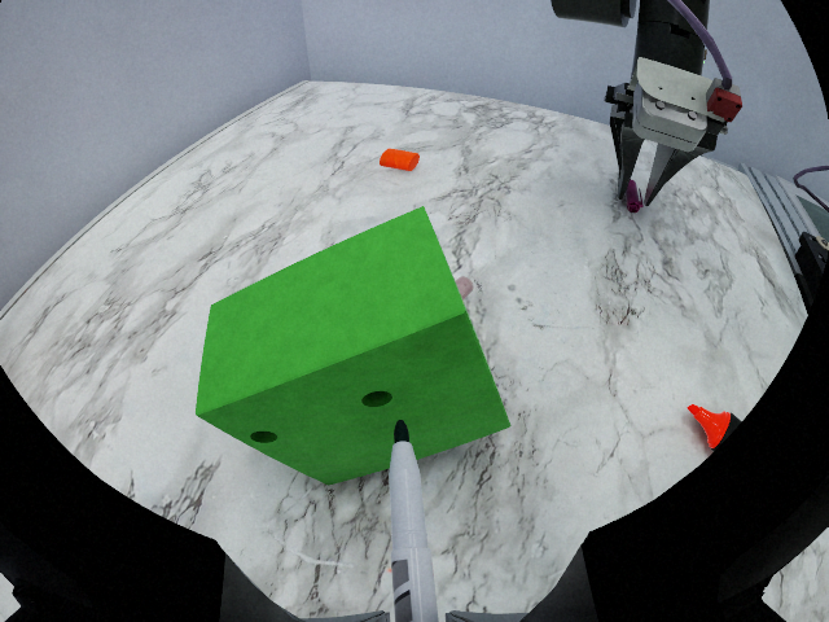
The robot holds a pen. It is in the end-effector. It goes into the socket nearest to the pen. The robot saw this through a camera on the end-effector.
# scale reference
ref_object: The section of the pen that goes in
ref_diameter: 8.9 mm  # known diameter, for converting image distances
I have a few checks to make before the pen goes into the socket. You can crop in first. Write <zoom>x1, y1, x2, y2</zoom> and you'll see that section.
<zoom>300, 340, 480, 520</zoom>
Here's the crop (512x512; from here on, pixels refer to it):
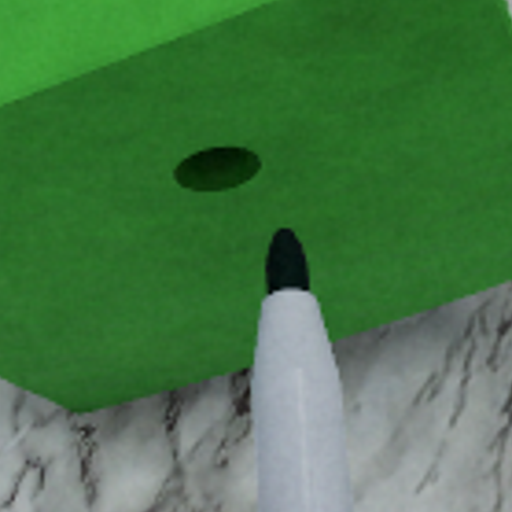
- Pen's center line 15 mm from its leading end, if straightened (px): (311, 357)
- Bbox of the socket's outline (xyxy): [174, 146, 260, 191]
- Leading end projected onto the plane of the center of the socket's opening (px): (268, 154)
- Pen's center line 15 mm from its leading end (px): (293, 356)
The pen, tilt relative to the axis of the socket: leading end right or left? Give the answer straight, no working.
Right
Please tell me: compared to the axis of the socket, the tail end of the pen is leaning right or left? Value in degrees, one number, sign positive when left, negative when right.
+7
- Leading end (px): (283, 228)
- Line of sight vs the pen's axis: 60°
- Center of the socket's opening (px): (217, 170)
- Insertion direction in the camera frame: [-0.20, -0.73, 0.65]
